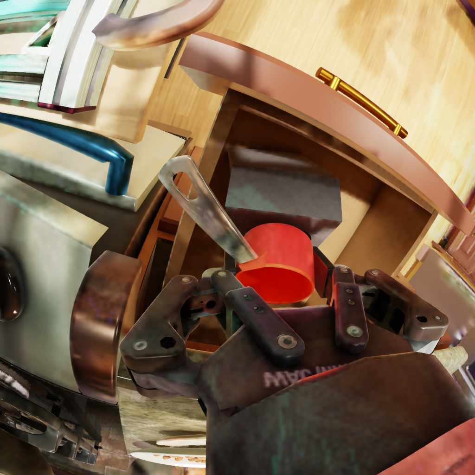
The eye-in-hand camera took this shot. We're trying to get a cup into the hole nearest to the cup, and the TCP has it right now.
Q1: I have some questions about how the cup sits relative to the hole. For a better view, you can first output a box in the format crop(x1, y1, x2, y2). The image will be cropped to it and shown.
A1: crop(230, 160, 400, 330)
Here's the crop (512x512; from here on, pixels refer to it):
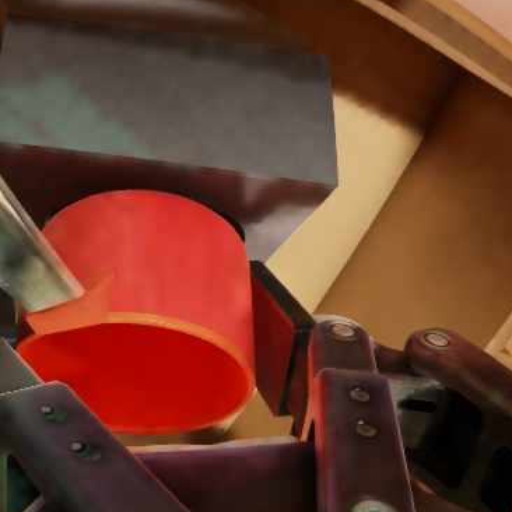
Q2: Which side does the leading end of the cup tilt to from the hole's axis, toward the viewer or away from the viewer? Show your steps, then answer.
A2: If it were straight, the cup would be seen about 71° from end-on
It's seen about 52° from end-on
Its rear end leans 71 - 52 = 19° toward the viewer, so its leading end points away from the viewer
Answer: Away
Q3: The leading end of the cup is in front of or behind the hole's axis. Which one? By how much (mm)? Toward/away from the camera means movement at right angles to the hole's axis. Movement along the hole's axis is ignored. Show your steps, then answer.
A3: Leading end at (142, 254), hole at (145, 235)
Gap along the axis ≈ 11.3 mm
Pushed straight in, it lands at (145, 210)
Its miss has a component of 24.3 px toward the viewer
Scale that way ≈ 1.46 px/mm
Offset = 24.3 / 1.46 = 16.6 mm
Answer: 16.6 mm in front
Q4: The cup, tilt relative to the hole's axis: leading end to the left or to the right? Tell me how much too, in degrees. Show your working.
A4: Leading end at (142, 254)
30 mm back along its center line: (132, 364)
If it were straight, that would be at (130, 378)
The difference has a component of 0.2 px to the right
At about 4.49 px/mm, that's 0.2 / 4.49 = 0.0 mm
Its rear end leans asin(0.0 / 30) = 0° that way
Answer: 0°
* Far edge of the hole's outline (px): (142, 266)
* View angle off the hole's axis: 69°
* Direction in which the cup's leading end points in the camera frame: [0.17, -0.77, 0.61]
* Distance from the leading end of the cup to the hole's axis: 16.7 mm
